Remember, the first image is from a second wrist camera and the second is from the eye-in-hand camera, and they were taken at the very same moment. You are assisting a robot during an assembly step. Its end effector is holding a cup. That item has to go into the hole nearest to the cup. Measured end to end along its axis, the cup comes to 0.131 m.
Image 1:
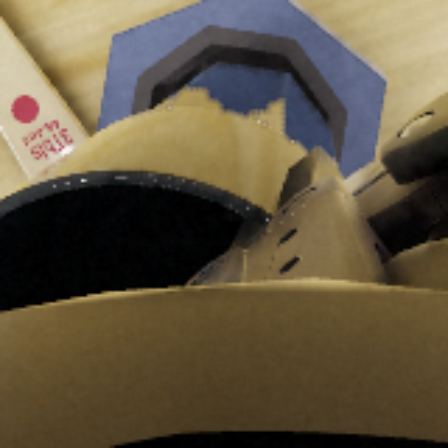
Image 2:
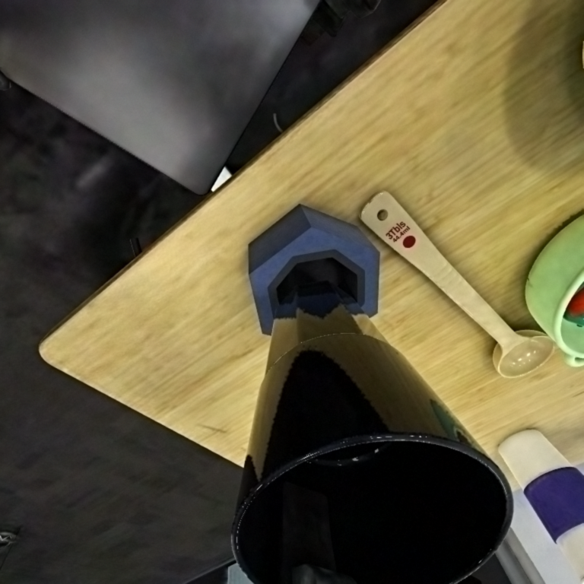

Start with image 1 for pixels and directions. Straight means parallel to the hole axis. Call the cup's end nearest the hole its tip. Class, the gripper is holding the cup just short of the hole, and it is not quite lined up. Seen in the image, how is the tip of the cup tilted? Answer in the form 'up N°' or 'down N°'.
up 10°
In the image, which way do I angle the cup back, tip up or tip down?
Tip down
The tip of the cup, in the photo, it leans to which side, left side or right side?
left
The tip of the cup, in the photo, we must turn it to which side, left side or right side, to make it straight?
right
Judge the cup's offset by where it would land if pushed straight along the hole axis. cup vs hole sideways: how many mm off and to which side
6.1 mm, right
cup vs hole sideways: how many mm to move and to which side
6.1 mm, left
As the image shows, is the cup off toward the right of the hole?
Yes
